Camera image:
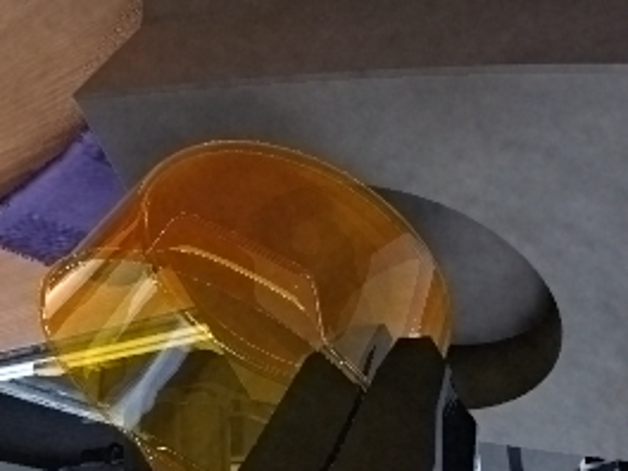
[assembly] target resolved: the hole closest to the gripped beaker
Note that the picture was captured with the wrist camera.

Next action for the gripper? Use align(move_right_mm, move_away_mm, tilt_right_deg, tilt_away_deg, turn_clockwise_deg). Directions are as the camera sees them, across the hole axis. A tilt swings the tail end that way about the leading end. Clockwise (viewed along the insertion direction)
align(25.7, 2.8, 2, 4, 0)
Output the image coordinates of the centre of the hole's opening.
(389, 316)
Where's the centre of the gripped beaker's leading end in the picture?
(286, 281)
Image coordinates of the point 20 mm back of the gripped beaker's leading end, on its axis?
(248, 343)
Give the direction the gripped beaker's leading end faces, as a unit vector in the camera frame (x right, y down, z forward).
[0.45, -0.62, 0.64]
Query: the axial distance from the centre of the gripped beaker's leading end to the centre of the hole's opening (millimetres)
5 mm
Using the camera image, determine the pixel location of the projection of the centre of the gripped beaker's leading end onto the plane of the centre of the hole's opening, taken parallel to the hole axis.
(294, 266)
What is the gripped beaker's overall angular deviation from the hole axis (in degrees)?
5°
